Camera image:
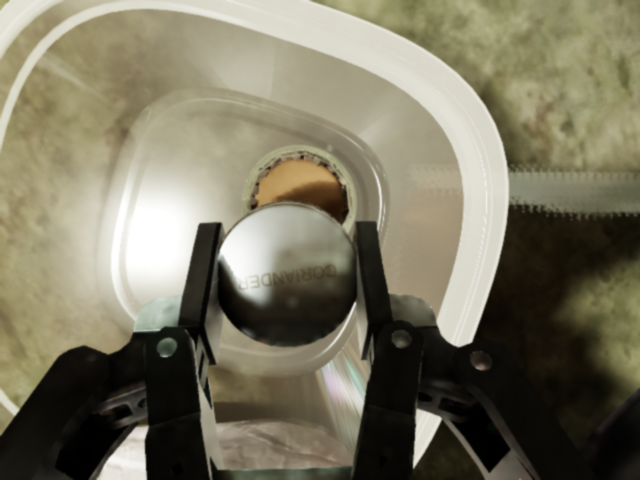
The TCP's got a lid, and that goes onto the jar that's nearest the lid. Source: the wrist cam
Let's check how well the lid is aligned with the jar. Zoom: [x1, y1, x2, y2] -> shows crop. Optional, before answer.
[160, 20, 550, 410]
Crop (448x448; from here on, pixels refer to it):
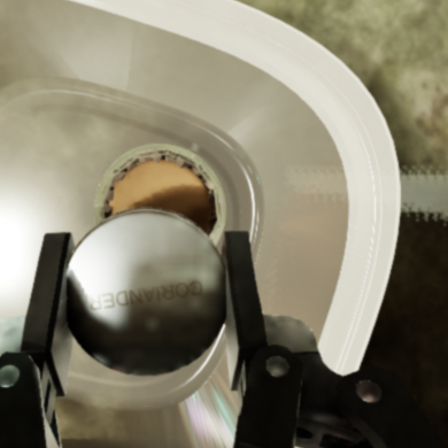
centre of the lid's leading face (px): [147, 286]
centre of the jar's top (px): [159, 214]
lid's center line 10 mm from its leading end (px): [146, 292]

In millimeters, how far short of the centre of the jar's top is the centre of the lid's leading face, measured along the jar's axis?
Can't tell exactly from nearly end-on: probably 1 to 17 mm. A side view would help.
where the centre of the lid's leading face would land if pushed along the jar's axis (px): [147, 283]
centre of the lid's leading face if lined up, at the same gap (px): [159, 216]

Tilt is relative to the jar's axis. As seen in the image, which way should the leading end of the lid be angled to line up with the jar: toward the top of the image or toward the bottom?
top

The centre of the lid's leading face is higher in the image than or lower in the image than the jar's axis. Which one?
lower

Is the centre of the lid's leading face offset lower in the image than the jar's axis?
yes
